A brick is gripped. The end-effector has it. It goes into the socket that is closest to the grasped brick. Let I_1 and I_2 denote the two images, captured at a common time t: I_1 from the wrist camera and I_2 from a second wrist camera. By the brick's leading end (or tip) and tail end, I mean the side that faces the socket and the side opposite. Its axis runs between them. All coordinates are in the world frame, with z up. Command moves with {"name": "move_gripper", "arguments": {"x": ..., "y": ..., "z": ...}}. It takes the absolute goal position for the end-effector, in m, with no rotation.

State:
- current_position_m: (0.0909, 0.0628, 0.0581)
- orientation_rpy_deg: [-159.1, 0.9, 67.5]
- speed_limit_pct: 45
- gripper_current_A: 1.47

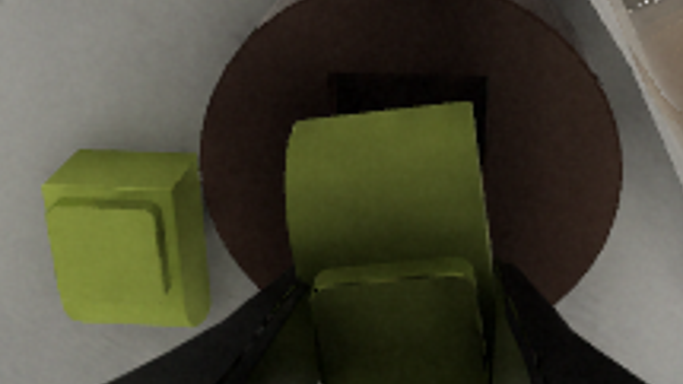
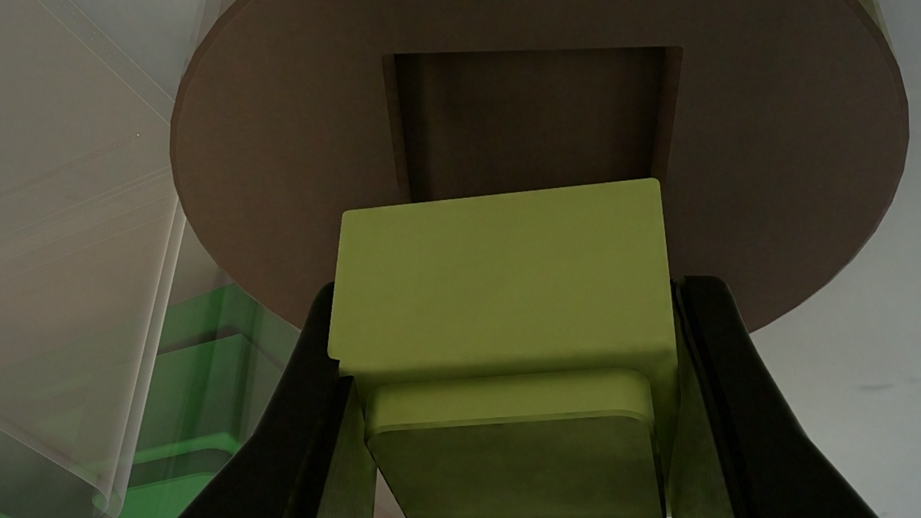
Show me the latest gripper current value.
1.47 A
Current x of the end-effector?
0.0909
